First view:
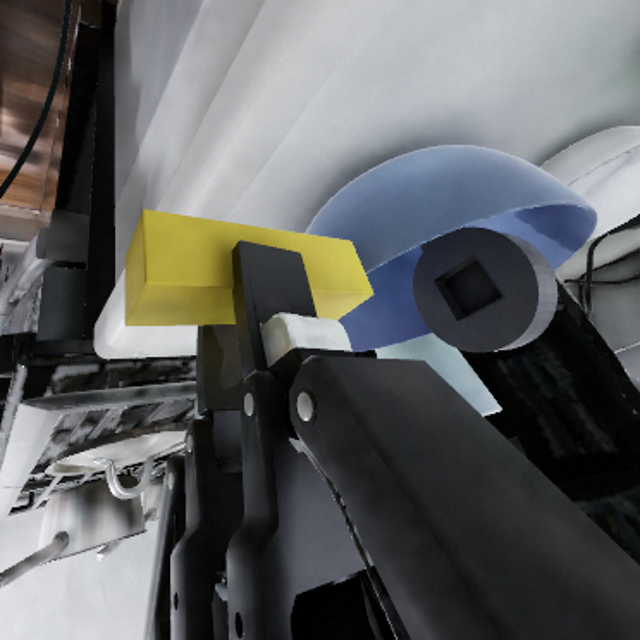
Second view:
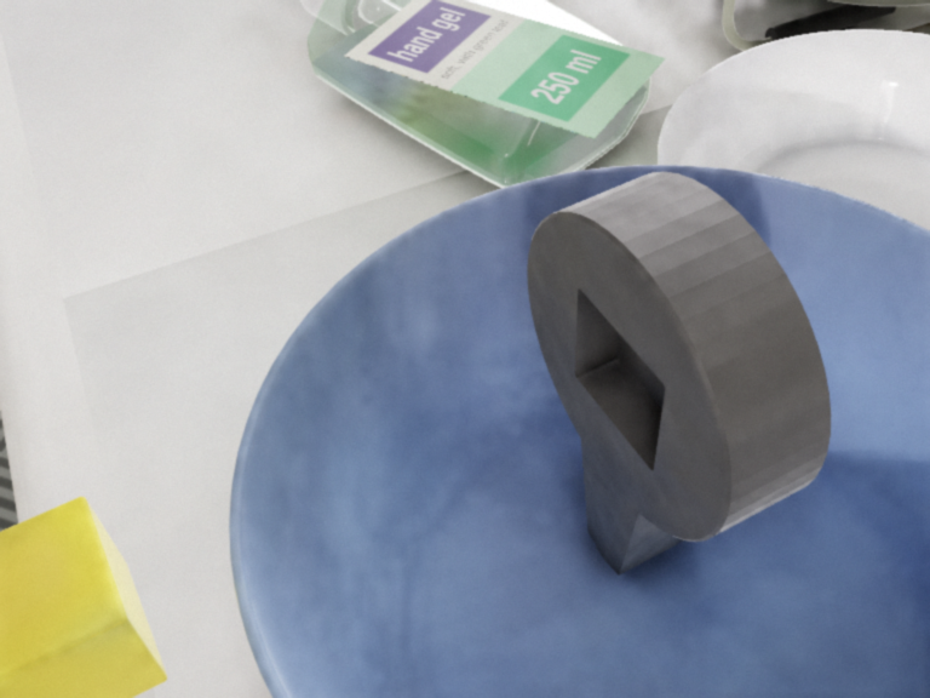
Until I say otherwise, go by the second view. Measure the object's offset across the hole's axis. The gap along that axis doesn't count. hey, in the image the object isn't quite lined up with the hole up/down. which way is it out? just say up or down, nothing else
up
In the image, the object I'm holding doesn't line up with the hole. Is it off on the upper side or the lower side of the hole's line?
upper
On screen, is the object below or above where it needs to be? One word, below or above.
above
